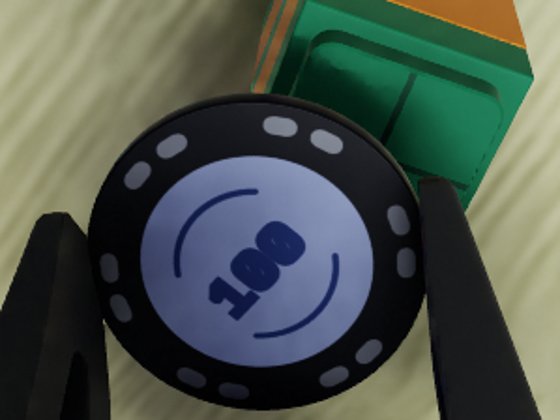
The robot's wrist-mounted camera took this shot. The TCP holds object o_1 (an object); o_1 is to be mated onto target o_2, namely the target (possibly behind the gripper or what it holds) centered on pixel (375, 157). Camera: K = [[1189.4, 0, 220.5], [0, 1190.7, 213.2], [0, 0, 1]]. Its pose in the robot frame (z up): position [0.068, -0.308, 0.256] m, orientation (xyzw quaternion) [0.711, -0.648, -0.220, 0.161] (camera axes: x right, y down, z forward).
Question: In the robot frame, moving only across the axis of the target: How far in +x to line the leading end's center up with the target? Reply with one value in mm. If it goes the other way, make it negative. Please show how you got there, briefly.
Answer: Move right ≈ 14.0 mm, along [0.05, -1.00, 0.00]
Move away from the camera ≈ -2.2 mm, along [-1.00, -0.05, 0.00]
x: 14.0 × 0.05 + -2.2 × -1.0 = 2.9 mm
So: 2.9

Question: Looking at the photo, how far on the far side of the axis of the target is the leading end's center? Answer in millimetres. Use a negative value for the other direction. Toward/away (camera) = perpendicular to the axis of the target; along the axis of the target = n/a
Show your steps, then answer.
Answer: Leading end at [257, 253], target at [375, 157]
Gap along the axis ≈ 21.7 mm
Pushed straight on, it lands at [269, 165]
Its miss has a component of 14.5 px away from the camera
Scale that way ≈ 6.62 px/mm
Offset = 14.5 / 6.62 = 2.2 mm
So: 2.2

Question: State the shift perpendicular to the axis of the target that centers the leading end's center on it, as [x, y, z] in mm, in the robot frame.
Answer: [2.9, -13.8, 0.0]

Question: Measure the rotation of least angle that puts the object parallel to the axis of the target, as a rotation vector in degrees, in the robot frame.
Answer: [0, -8, 0]

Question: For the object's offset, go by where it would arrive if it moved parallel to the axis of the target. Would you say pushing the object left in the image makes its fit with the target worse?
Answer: Yes

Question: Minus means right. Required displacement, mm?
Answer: -14.0 mm

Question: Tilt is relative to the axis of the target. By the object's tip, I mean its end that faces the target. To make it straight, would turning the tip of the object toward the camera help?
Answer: Yes

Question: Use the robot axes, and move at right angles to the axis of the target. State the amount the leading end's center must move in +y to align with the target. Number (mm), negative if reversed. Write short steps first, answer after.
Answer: Move right ≈ 14.0 mm, along [0.05, -1.00, 0.00]
Move away from the camera ≈ -2.2 mm, along [-1.00, -0.05, 0.00]
y: 14.0 × -1.0 + -2.2 × -0.05 = -13.9 mm
So: -13.9
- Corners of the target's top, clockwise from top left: [316, 36], [513, 104], [430, 267], [248, 206]
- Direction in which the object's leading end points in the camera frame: [0.09, -0.40, 0.91]
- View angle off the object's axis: 26°
